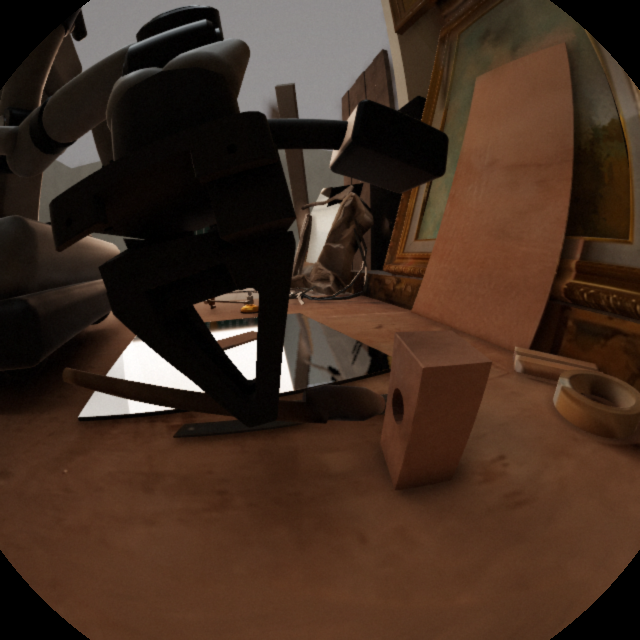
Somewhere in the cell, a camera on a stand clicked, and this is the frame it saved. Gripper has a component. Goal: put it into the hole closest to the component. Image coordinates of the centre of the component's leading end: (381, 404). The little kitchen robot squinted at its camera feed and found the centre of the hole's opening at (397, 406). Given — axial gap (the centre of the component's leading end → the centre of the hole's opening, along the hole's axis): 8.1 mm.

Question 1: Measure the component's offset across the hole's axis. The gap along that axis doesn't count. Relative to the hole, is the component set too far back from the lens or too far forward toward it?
Too far back from the lens, 2.7 mm.
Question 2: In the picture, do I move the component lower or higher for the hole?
Move it lower in the picture.
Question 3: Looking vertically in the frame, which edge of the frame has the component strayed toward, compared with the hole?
The top edge
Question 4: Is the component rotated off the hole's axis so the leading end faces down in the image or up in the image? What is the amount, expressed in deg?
down, 4 degrees
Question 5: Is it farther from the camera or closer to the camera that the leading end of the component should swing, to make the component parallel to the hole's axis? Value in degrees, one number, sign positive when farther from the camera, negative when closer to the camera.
-13
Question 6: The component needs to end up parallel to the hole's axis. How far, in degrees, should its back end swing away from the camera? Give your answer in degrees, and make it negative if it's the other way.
13
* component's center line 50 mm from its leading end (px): (285, 400)
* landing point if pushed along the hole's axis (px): (395, 403)
